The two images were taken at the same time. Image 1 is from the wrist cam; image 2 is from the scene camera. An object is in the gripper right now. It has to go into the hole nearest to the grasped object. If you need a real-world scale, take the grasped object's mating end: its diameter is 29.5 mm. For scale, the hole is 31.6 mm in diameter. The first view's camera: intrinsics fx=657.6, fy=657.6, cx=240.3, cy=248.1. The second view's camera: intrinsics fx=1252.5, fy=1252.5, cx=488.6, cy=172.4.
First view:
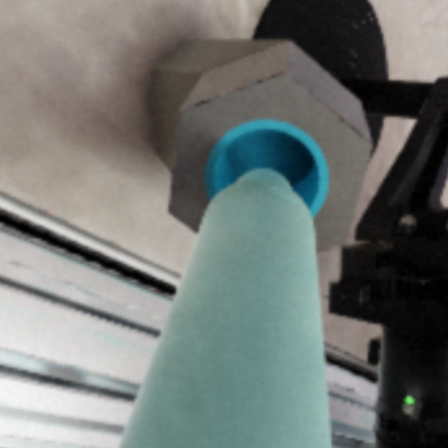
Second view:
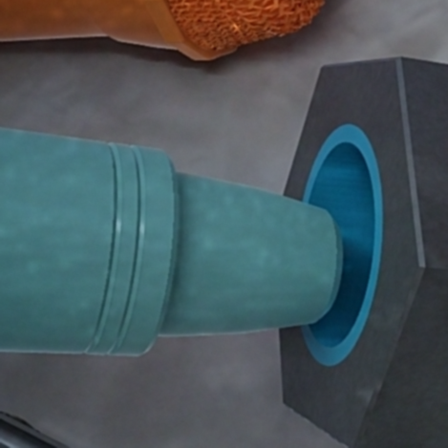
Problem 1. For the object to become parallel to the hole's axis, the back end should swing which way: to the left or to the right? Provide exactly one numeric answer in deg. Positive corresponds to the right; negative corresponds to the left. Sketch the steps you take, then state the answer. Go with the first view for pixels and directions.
Leading end at (263, 194)
50 mm back along its center line: (251, 273)
If it were straight, that would be at (250, 275)
The difference has a component of 0.9 px to the right
At about 4.33 px/mm, that's 0.9 / 4.33 = 0.2 mm
Its back end leans asin(0.2 / 50) = 0° that way
So: 0
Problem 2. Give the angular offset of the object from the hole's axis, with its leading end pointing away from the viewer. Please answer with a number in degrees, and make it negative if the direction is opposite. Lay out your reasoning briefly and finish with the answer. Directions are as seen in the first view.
If it were straight, the object would be seen about 22° from end-on
It's seen about 22° from end-on
Its back end leans 22 - 22 = 0°
So: 0
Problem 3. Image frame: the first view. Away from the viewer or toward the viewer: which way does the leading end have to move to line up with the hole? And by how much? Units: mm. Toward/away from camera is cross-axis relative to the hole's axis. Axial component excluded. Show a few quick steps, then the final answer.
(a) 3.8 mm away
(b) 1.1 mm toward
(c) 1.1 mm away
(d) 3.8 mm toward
The first view: leading end at (263, 194), hole at (266, 180)
The second view: leading end at (325, 266), hole at (335, 244)
Let g be the gap along the axis, d the offset away from the first view's camera, and s the offset to the right in the first view
s ≈ -0.4 mm
In the first view it looks 4.2 mm out along the axis: 0.36 g + 0.93 d = 4.2
In the second view it looks 1.2 mm out along the axis: 0.94 g - 0.16 d - 0.31 s = 1.2
Solving: g = 1.8 mm, d = 3.8 mm
So: d
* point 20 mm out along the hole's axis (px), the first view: (262, 206)
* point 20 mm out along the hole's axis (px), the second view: (206, 233)
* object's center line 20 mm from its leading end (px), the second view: (194, 255)
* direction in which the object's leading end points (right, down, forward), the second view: [0.89, 0.11, 0.45]
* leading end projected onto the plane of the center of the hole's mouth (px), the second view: (336, 267)
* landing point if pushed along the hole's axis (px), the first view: (263, 191)
